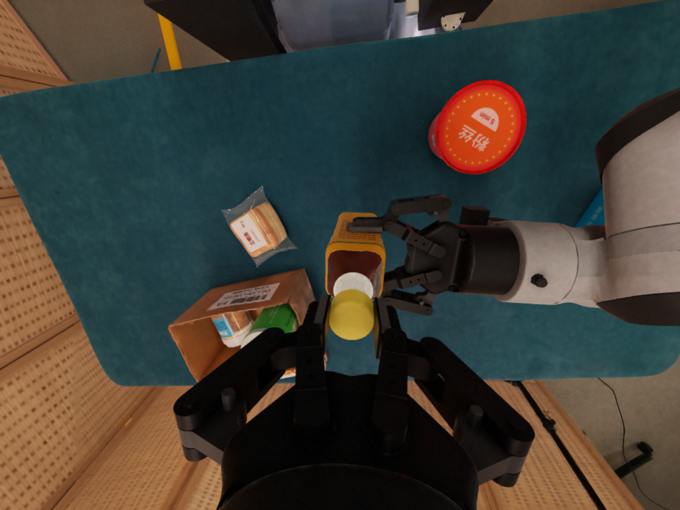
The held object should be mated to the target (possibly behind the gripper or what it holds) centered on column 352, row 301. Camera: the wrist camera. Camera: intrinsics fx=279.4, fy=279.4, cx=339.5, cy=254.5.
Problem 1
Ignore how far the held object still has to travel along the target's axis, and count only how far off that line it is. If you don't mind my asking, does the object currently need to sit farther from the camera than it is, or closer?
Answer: farther
